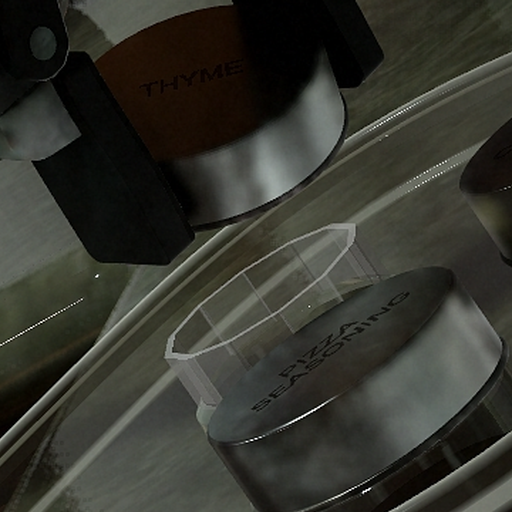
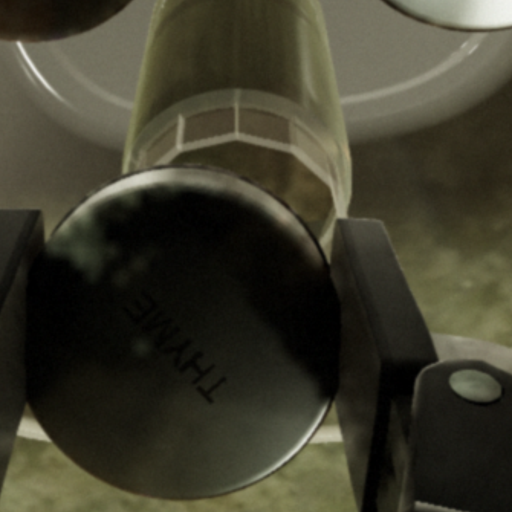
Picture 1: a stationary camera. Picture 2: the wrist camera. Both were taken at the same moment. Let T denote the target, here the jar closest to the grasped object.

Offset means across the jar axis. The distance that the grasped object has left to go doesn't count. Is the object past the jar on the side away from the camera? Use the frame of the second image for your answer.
No

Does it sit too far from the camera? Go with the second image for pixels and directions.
No.

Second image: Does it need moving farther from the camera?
Yes.

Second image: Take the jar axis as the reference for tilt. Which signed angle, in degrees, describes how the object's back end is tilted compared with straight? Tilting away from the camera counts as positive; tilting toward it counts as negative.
-25°

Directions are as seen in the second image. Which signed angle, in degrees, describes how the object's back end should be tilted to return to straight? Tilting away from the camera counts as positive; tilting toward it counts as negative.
+25°

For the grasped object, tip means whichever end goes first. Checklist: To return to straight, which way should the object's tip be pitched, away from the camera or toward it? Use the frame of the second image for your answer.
The tip should be pitched 25° toward the camera.

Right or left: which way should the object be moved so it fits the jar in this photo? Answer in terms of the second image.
right

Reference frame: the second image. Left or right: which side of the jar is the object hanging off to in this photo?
left
